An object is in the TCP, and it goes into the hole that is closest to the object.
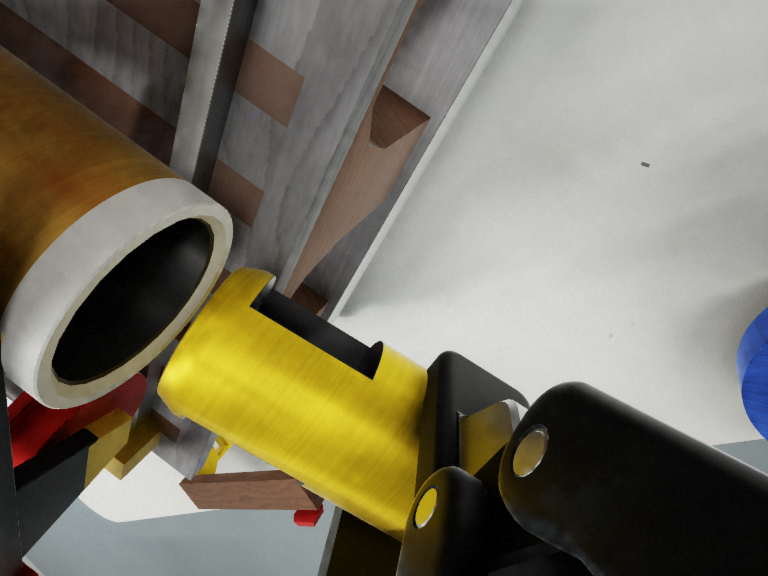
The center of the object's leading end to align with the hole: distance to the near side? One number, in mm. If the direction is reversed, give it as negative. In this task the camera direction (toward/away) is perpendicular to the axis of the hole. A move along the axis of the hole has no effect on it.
15.0
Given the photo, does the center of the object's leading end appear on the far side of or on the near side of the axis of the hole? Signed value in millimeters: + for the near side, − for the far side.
-15.0
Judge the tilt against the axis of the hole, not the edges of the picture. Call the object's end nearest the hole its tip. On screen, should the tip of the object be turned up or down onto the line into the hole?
up
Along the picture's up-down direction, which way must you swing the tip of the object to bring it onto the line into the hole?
Upward
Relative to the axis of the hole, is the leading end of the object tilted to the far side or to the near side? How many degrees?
near side, 8 degrees
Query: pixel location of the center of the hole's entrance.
(147, 306)
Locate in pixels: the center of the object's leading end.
(202, 328)
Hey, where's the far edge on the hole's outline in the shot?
(176, 325)
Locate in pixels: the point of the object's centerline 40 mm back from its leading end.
(375, 430)
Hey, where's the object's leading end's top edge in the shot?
(244, 265)
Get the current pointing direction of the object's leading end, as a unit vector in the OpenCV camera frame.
[-0.84, -0.53, -0.12]
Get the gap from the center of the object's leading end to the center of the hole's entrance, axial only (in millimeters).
5.1 mm
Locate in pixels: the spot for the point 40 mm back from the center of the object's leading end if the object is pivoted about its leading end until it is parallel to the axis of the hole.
(370, 449)
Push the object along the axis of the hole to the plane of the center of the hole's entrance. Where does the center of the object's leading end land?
(181, 313)
